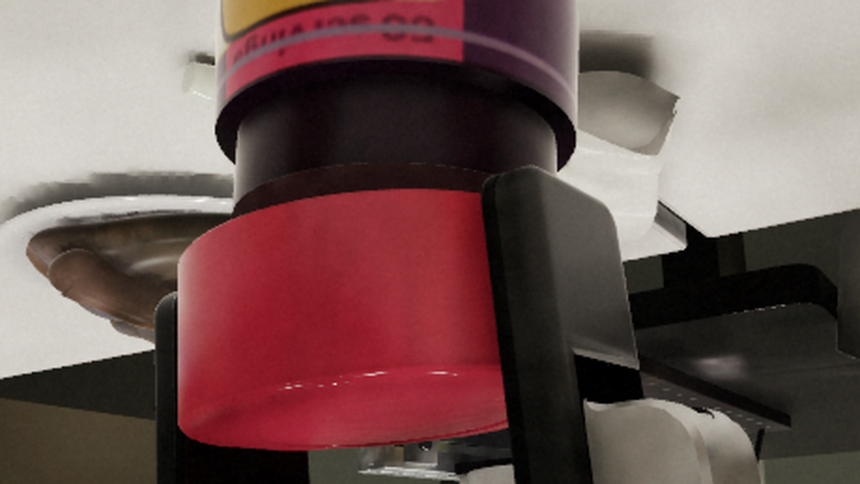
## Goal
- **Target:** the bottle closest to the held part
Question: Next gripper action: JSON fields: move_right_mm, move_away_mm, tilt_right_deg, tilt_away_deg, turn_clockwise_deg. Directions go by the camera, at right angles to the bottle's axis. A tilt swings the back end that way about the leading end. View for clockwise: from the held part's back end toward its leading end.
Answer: {"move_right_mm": 2.1, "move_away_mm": -0.3, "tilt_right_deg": -5, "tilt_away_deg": 1, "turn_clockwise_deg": 0}

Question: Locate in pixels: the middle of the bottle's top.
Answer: [398, 227]

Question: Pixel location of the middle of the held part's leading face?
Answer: [381, 261]

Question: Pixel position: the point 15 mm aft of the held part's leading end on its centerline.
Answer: [389, 376]

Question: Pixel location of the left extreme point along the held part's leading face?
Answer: [181, 275]

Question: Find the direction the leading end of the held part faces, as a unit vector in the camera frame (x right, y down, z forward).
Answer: [-0.12, -0.94, 0.32]

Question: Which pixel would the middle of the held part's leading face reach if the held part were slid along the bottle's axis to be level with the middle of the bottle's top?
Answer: [382, 227]
